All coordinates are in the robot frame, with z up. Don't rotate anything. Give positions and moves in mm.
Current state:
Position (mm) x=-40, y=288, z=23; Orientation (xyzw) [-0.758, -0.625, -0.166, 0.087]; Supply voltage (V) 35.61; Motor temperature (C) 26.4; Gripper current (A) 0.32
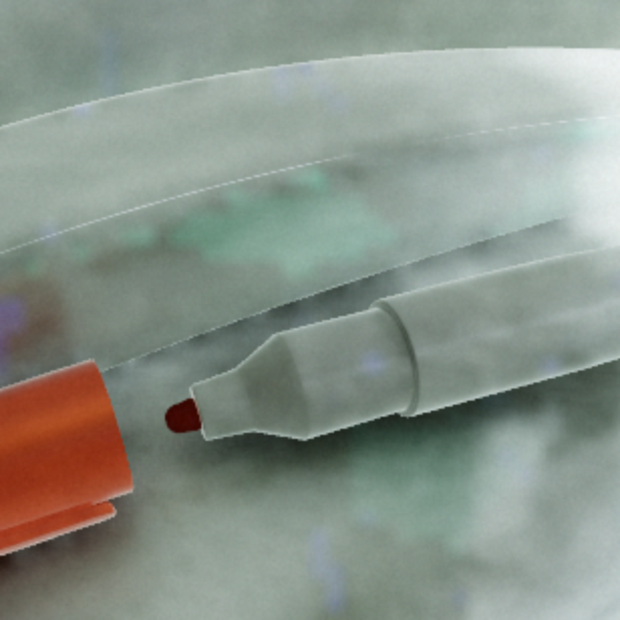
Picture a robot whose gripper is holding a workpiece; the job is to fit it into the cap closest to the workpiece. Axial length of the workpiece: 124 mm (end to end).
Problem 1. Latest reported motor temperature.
26.4 C
